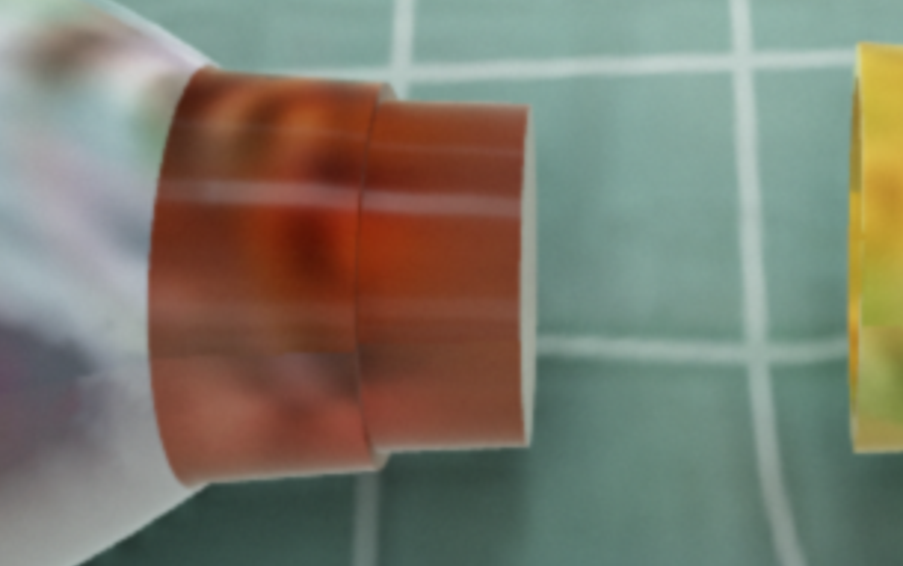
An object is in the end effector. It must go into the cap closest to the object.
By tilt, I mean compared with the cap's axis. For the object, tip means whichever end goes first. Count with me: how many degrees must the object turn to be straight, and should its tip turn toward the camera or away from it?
9 degrees, toward the camera.
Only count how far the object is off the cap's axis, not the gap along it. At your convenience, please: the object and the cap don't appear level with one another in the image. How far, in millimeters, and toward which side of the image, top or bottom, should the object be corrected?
Toward the top, 3.0 mm
